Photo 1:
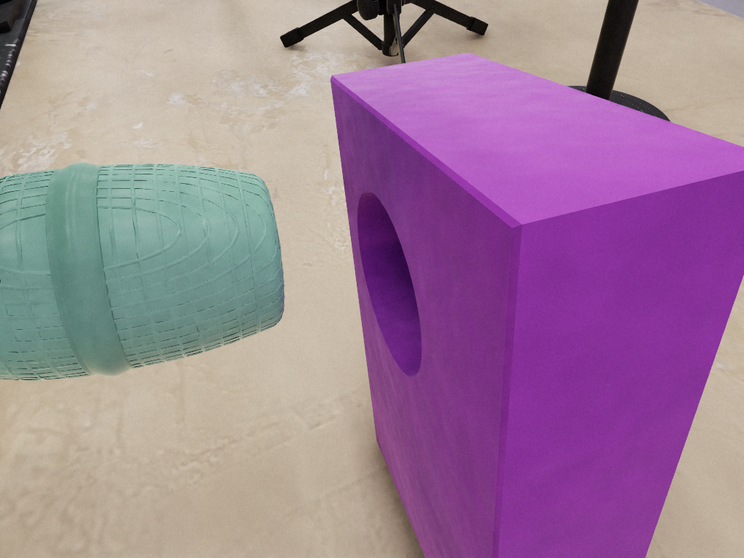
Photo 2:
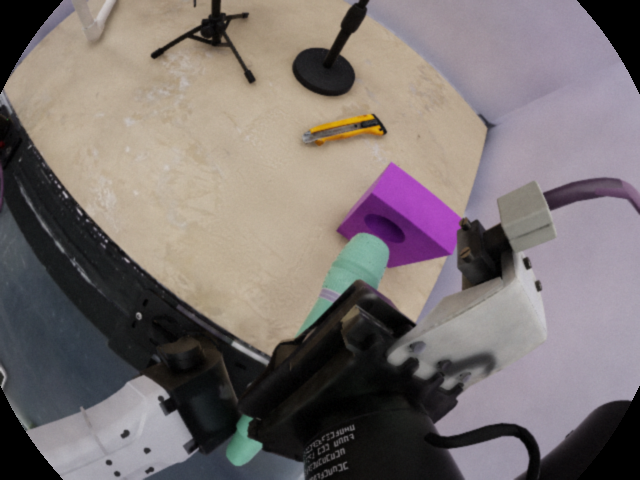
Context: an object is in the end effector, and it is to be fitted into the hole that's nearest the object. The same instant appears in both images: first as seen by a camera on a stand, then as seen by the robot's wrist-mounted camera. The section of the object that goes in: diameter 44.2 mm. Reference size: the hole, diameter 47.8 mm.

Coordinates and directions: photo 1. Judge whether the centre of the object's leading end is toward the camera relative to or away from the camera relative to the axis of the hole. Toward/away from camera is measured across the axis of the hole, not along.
toward

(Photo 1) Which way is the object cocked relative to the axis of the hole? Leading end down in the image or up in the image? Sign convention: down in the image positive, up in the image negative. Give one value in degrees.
6

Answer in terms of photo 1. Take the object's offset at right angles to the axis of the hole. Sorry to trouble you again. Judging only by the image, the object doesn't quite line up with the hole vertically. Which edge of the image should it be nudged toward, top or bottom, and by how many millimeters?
Bottom, 15 mm

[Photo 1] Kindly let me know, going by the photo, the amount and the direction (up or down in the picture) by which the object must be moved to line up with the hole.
Down, 15 mm

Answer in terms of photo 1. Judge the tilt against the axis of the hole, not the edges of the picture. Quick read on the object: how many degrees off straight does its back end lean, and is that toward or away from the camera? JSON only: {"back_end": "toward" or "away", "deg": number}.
{"back_end": "toward", "deg": 4}

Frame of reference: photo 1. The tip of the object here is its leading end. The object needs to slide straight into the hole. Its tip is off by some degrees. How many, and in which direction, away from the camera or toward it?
4 degrees, away from the camera.
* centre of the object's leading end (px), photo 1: (275, 249)
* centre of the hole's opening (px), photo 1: (385, 284)
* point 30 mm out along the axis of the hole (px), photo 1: (268, 314)
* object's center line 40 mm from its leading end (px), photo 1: (90, 271)
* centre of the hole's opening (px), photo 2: (384, 229)
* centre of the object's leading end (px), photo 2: (373, 243)
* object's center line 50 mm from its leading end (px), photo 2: (347, 288)
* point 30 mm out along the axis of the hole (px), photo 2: (370, 253)
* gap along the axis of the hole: 25 mm
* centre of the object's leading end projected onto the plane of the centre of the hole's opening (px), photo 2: (385, 222)
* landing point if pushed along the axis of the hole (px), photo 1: (374, 226)
